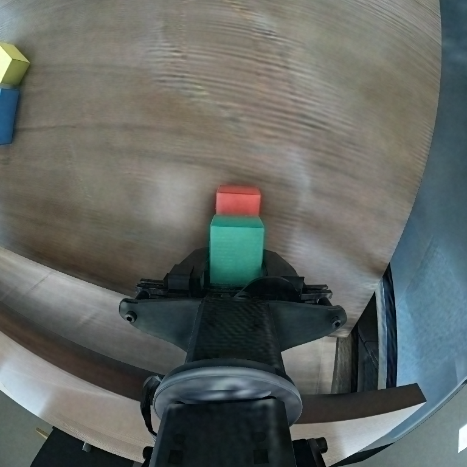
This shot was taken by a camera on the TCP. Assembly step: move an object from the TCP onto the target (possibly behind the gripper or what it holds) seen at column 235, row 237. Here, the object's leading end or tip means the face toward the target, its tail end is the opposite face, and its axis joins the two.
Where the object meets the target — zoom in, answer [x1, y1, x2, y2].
[140, 170, 330, 360]
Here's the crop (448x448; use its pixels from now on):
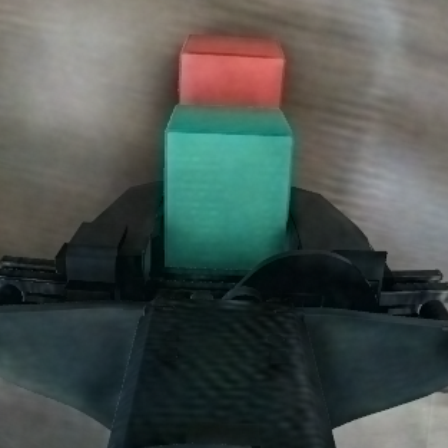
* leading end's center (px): x=224, y=207
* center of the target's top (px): x=225, y=158
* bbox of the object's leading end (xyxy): [173, 103, 281, 298]
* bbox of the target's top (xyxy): [172, 49, 287, 252]
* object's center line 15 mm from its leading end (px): x=224, y=229
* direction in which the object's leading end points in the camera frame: [0.01, -0.29, 0.96]
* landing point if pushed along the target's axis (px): x=224, y=199
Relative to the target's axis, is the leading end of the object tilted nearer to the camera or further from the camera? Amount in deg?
5° further
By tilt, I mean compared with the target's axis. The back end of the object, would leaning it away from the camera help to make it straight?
Yes
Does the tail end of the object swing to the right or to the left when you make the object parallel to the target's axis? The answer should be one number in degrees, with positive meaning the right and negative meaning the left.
-1
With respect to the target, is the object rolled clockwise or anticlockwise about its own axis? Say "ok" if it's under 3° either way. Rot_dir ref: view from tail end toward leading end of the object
ok
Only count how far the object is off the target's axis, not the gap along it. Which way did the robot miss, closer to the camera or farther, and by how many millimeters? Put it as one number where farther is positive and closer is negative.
+13.2 mm
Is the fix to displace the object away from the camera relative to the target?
No
